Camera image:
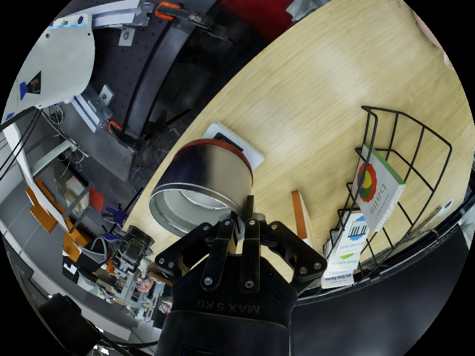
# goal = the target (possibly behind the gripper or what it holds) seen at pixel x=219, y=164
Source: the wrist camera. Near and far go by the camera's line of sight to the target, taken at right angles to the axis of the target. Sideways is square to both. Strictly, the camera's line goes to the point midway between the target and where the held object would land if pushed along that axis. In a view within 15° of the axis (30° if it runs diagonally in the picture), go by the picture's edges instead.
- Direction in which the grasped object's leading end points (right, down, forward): [0.13, -0.68, 0.72]

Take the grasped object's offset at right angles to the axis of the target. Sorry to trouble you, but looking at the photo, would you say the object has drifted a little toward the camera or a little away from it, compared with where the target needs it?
away

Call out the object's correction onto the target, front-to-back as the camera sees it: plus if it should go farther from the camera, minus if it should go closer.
-4.4 mm
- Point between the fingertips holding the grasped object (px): (245, 202)
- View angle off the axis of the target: 35°

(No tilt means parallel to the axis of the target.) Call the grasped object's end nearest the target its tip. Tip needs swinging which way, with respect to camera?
Away from the camera.

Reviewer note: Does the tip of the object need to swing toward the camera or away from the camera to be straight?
The tip needs to swing 6° away from the camera.
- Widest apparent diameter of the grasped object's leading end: 78 px
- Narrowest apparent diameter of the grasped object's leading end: 58 px

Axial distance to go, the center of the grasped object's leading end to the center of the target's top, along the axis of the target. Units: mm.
Unclear from this far: roughly 5 to 31 mm. A closer look would settle it.
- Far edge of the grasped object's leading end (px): (203, 194)
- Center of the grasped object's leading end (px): (212, 172)
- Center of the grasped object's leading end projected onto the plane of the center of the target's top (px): (216, 165)
